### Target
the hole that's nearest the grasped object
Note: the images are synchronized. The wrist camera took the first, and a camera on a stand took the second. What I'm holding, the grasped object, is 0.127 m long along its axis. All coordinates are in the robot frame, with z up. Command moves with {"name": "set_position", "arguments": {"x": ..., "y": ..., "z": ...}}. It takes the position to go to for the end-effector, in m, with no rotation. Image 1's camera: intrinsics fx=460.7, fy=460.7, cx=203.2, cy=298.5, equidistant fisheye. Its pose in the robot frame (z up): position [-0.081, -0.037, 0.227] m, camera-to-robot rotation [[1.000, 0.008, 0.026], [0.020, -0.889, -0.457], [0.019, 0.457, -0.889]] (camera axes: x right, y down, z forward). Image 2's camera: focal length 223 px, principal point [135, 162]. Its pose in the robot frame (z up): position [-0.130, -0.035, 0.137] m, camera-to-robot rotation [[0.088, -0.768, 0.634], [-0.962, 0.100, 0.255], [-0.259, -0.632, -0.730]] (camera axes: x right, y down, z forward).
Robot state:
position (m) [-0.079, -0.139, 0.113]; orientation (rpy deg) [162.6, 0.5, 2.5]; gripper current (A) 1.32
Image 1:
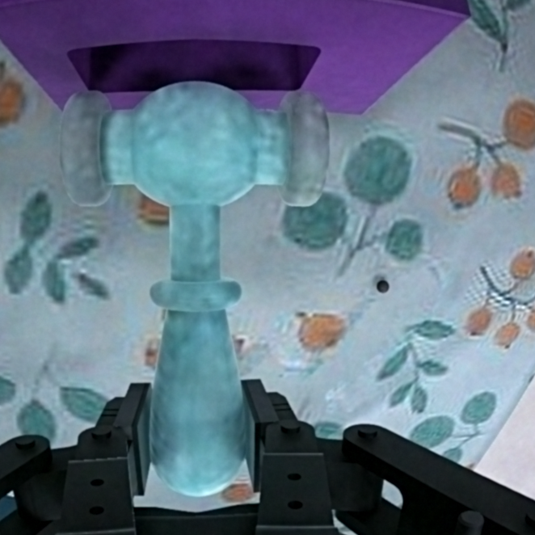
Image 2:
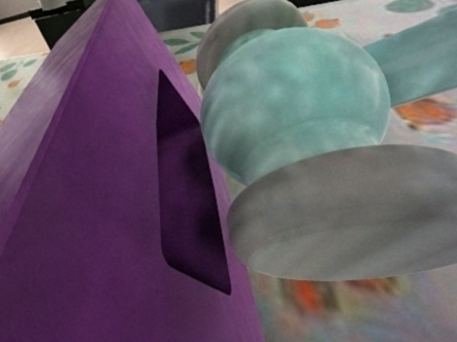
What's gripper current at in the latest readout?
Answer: 1.32 A
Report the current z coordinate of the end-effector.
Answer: 0.113 m
